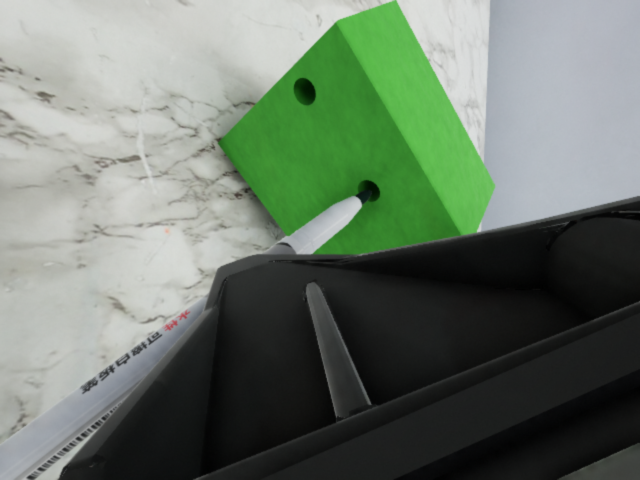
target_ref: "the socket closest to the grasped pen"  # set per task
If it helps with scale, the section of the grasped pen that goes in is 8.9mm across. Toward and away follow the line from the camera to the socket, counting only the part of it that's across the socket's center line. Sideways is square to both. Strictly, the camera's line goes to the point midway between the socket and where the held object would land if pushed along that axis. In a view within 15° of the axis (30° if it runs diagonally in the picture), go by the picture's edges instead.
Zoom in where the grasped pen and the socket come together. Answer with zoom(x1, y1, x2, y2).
zoom(300, 130, 420, 250)
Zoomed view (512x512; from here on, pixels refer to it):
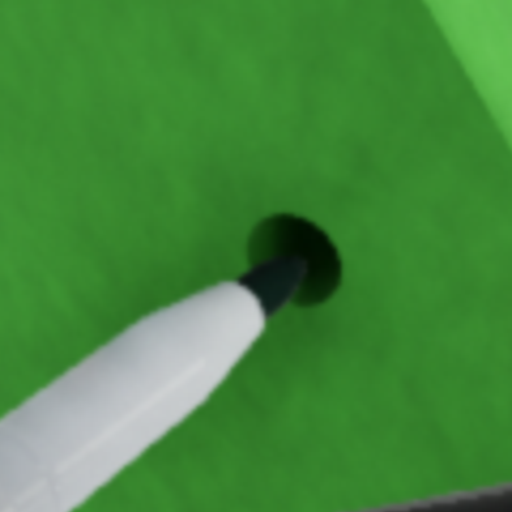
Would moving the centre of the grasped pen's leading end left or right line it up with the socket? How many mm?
left, 0.6 mm
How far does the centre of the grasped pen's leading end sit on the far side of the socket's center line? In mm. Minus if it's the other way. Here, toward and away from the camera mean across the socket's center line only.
-4.0
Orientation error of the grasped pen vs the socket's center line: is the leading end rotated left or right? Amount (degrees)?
right, 9°
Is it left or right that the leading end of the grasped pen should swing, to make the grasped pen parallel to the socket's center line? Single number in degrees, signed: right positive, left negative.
-9
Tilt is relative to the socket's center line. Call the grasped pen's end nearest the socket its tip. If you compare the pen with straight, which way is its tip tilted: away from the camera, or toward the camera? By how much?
Toward the camera, 9 degrees
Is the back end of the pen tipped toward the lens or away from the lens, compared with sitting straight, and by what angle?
Away from the lens, 9°
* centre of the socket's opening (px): x=293, y=260
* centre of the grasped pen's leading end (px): x=300, y=261
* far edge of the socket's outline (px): x=266, y=290
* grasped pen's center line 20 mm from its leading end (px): x=154, y=374
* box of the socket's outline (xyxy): [246, 214, 341, 305]
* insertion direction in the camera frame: [0.52, -0.57, 0.64]
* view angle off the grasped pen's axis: 49°
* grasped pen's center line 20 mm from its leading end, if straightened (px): x=196, y=380
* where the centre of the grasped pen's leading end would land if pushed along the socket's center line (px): x=320, y=239
